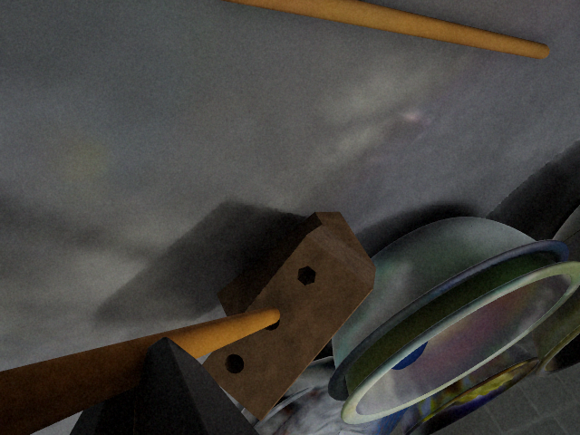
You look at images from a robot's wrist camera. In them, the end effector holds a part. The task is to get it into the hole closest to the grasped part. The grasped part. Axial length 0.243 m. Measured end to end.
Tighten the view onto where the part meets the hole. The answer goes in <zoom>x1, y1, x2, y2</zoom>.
<zoom>230, 280, 330, 380</zoom>
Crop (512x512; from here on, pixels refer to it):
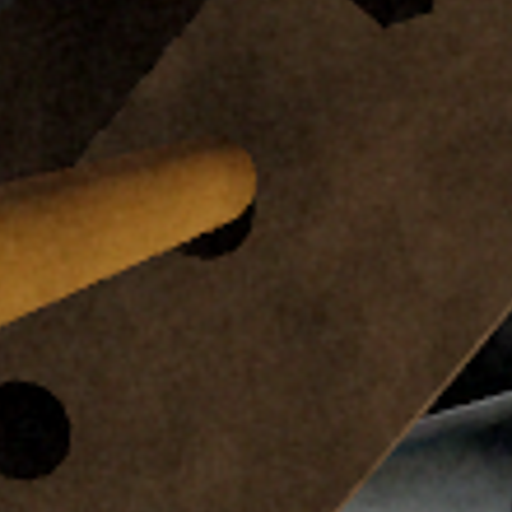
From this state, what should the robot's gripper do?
Tilt the part's rear end 10 degrees toward the bottom of the picture, pivoting on its leading end. Move the part 1.7 mm to the left and 3.2 mm toward the bottom of the picture. Then push it straight in.
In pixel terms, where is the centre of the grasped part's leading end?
(217,177)
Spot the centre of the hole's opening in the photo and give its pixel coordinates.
(203,208)
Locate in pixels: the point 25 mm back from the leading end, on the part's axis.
(146,202)
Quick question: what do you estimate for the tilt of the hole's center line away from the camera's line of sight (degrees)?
19 degrees
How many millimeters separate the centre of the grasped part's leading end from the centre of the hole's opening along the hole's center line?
3.2 mm
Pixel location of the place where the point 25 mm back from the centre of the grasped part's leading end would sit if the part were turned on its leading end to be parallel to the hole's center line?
(139,268)
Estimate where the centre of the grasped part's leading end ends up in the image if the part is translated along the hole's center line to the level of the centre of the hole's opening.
(226,167)
